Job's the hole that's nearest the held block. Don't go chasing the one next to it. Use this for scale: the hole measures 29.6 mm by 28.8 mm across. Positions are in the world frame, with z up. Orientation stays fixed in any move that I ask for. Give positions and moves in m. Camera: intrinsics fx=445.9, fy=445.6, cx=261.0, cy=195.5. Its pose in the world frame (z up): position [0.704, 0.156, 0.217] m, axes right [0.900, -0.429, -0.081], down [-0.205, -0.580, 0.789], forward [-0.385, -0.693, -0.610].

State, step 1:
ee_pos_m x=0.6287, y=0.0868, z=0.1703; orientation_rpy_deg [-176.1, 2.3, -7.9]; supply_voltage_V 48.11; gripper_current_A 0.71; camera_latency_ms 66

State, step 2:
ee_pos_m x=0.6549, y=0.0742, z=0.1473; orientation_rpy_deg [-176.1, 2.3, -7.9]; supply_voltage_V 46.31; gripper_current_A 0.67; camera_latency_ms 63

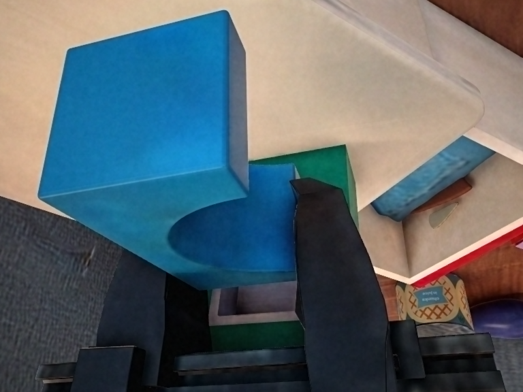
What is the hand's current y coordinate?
0.0742
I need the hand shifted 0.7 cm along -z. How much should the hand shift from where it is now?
x=0.0000, y=0.0000, z=-0.0070
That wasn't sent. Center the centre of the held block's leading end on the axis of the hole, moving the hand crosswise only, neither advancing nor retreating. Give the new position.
x=0.6524, y=0.0745, z=0.1455
